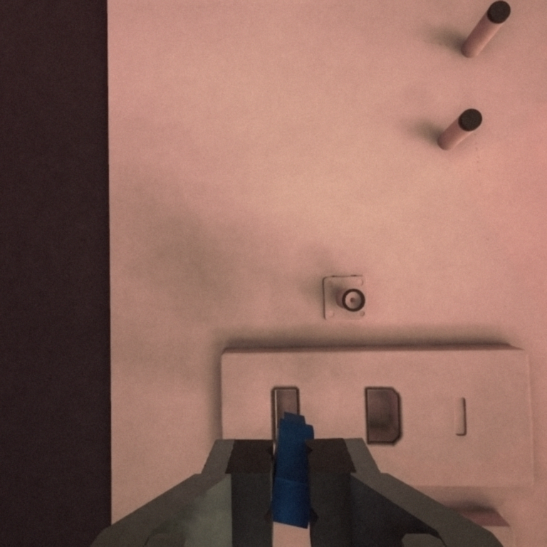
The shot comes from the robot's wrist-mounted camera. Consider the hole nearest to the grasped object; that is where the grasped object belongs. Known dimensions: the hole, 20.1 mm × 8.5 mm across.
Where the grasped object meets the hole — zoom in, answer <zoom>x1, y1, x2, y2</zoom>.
<zoom>190, 367, 370, 547</zoom>
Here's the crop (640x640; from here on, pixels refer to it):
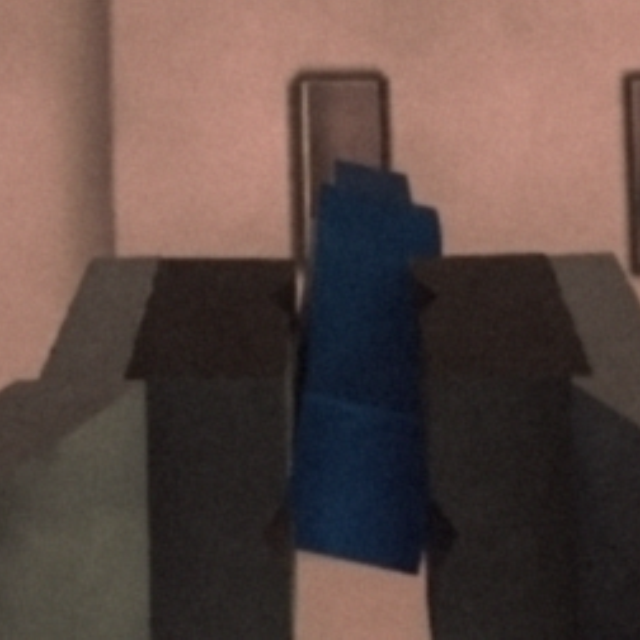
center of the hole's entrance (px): (342, 174)
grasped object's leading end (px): (354, 270)
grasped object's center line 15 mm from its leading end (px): (358, 376)
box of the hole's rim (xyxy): [300, 80, 384, 267]
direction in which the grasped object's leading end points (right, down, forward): [0.03, 0.04, 1.00]
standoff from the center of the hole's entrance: 26 mm
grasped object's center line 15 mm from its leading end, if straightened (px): (353, 379)
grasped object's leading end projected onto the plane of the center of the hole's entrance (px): (355, 144)

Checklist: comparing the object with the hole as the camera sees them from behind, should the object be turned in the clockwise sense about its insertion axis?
No

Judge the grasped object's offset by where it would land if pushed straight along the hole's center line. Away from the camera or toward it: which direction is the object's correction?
Away from the camera.

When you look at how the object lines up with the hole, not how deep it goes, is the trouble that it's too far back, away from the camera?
No

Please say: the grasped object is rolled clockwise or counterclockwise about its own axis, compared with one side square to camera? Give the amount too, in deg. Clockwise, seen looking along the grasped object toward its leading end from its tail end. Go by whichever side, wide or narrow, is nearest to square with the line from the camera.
clockwise, 12.1°

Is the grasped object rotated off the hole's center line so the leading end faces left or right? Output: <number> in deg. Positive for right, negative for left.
-1.4

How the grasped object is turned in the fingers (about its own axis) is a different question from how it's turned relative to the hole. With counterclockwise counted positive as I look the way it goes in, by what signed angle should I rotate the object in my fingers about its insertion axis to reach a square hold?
11.1°
